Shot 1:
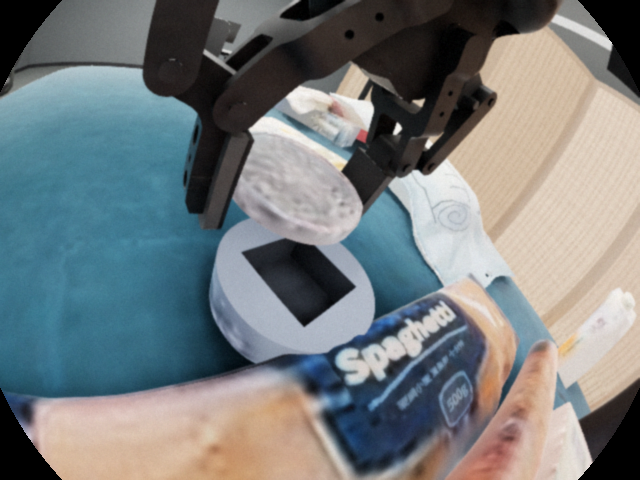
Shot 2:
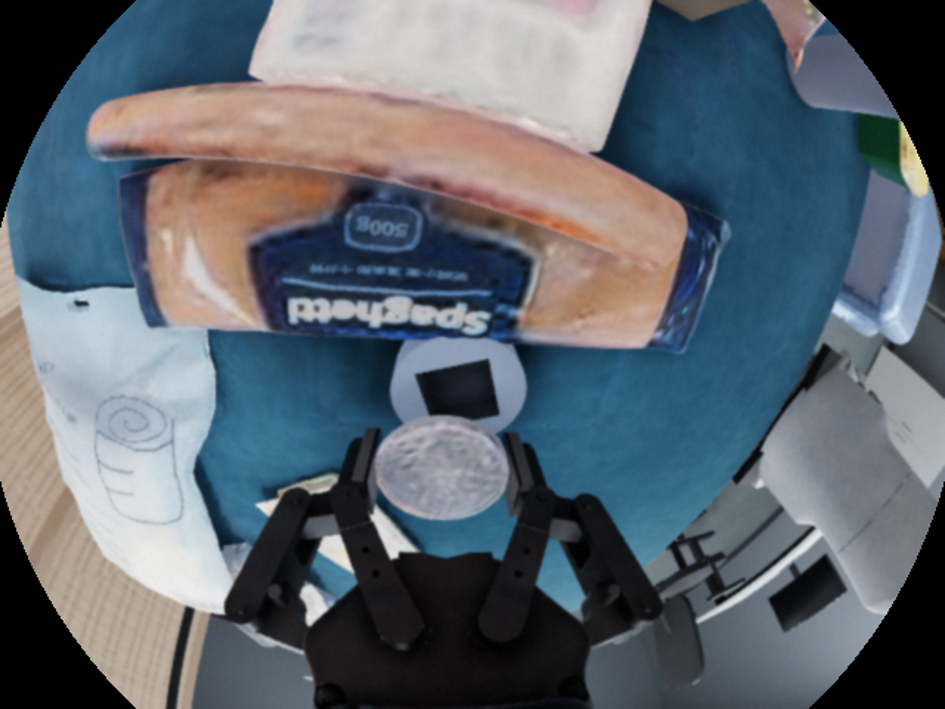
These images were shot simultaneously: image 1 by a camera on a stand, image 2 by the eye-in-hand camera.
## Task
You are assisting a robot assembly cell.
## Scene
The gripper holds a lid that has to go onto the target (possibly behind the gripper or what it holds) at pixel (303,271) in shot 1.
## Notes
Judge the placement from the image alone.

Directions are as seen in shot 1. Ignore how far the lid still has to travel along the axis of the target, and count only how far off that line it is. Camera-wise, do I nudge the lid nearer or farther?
nearer

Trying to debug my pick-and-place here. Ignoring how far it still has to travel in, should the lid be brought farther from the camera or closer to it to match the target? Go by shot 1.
Closer

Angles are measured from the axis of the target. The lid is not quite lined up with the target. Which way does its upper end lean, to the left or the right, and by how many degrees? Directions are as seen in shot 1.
To the right, 6°

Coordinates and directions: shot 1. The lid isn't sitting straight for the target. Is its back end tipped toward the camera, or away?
Toward

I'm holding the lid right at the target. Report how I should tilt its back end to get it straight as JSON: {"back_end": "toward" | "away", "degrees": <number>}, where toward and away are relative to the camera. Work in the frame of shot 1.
{"back_end": "away", "degrees": 5}

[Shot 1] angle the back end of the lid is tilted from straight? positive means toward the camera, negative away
+5°

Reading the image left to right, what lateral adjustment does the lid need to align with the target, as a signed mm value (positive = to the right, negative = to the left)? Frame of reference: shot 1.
+18.3 mm

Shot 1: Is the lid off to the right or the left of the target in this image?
The left

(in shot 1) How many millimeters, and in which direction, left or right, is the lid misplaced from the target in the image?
18.3 mm, left
